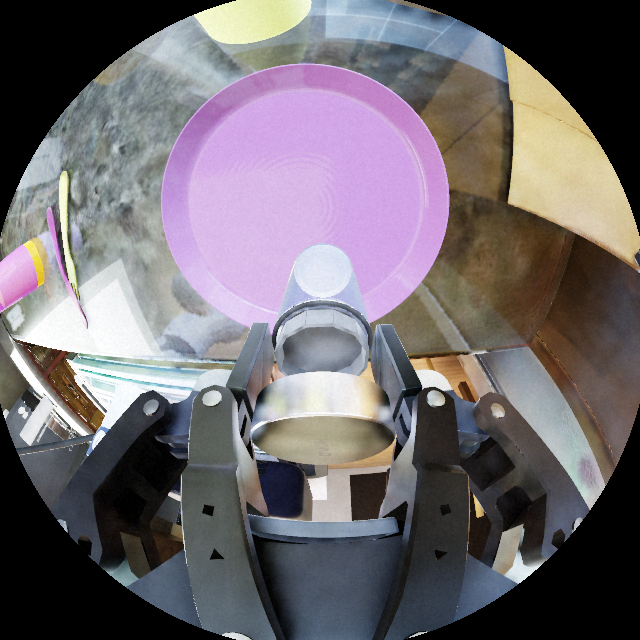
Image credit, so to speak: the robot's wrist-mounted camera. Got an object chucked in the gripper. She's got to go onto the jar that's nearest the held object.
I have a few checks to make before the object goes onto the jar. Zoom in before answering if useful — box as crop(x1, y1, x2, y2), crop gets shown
crop(160, 260, 390, 490)
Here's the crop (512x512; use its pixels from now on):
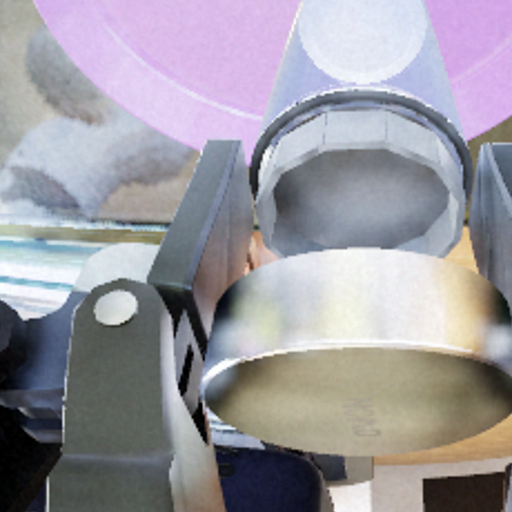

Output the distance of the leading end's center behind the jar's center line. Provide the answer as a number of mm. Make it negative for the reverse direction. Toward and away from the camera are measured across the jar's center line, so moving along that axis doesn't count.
0.7

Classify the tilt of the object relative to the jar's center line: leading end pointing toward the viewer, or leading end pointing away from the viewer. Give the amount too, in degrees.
toward, 3°

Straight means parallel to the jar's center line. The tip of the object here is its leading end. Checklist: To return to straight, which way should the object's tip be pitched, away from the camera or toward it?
The tip should be pitched 3° away from the camera.
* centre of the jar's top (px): (360, 225)
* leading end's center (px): (362, 338)
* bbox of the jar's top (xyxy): [256, 140, 465, 289]
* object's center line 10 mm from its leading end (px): (362, 400)
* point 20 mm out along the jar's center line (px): (360, 320)
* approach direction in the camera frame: [0.01, -0.58, 0.82]
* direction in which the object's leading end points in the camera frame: [0.01, -0.62, 0.78]
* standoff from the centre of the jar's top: 22.7 mm
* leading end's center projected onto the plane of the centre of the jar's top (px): (362, 228)
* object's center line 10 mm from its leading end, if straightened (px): (362, 398)
